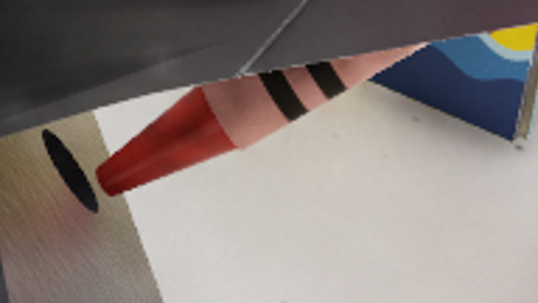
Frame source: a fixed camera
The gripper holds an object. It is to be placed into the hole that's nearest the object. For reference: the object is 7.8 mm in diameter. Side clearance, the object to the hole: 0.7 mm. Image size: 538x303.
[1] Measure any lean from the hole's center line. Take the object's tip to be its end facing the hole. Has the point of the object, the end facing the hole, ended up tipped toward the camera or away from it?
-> Away from it
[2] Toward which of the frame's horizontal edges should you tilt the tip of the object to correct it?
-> Toward the bottom edge
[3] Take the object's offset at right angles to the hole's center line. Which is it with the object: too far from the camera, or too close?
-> Too far from the camera, 3 mm.
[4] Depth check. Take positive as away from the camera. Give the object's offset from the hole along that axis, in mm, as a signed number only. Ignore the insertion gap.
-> +3
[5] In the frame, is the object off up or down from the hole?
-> down
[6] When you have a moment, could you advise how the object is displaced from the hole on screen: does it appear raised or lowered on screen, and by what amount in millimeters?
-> Lowered, 3 mm
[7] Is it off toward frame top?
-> No
